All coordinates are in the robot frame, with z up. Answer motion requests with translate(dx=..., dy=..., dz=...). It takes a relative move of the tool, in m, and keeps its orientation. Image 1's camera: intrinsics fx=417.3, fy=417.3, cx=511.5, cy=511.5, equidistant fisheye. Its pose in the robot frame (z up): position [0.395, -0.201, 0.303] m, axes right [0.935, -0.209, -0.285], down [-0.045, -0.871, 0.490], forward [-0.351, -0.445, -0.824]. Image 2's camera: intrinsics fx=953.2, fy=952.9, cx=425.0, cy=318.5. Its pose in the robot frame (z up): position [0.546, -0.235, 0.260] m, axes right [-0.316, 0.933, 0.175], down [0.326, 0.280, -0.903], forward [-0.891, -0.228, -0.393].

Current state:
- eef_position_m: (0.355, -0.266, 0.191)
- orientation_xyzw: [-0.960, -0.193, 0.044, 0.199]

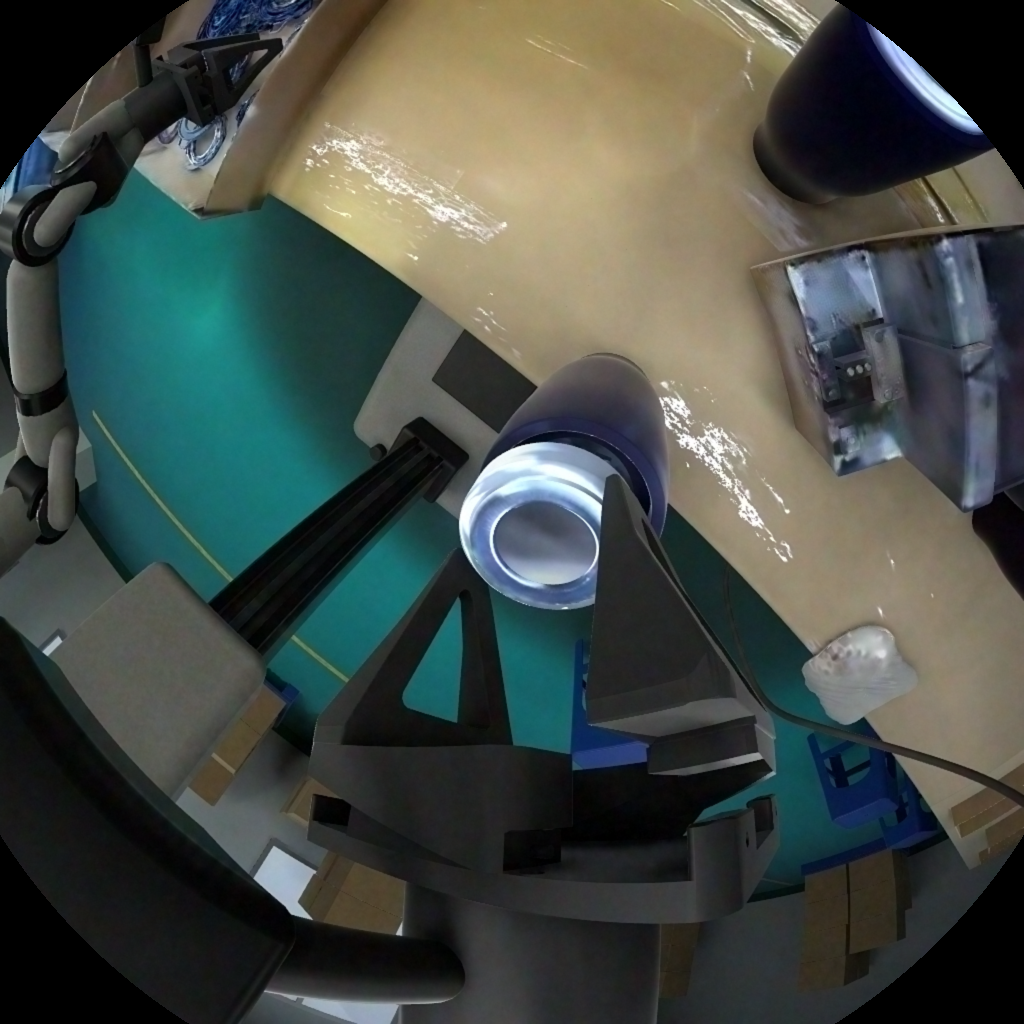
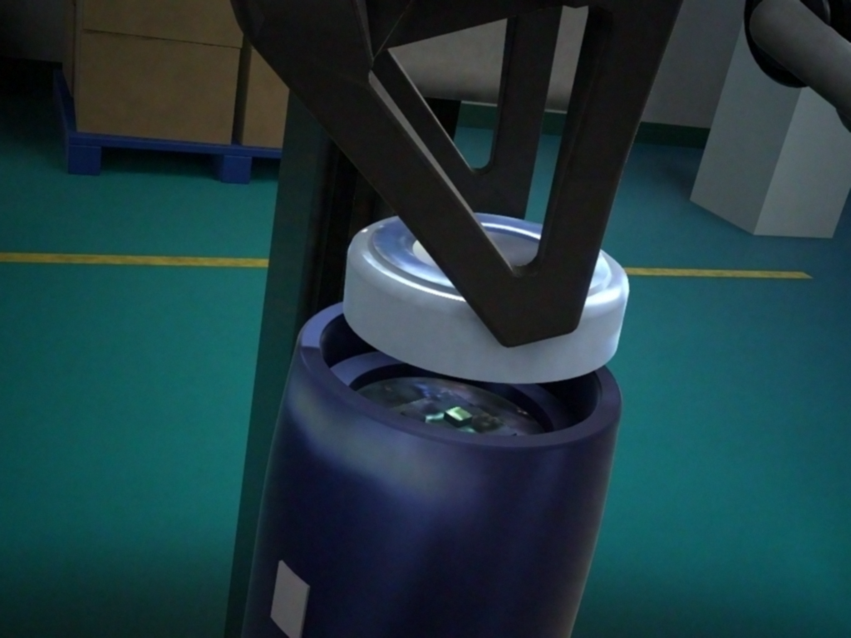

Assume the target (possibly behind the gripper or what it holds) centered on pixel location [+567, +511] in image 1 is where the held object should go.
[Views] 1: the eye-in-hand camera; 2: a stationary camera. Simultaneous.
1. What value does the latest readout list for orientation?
[-0.960, -0.193, 0.044, 0.199]
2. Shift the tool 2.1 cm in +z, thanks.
translate(dx=0.000, dy=0.000, dz=0.021)
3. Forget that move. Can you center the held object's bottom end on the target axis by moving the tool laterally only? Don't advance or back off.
translate(dx=0.003, dy=-0.001, dz=0.000)
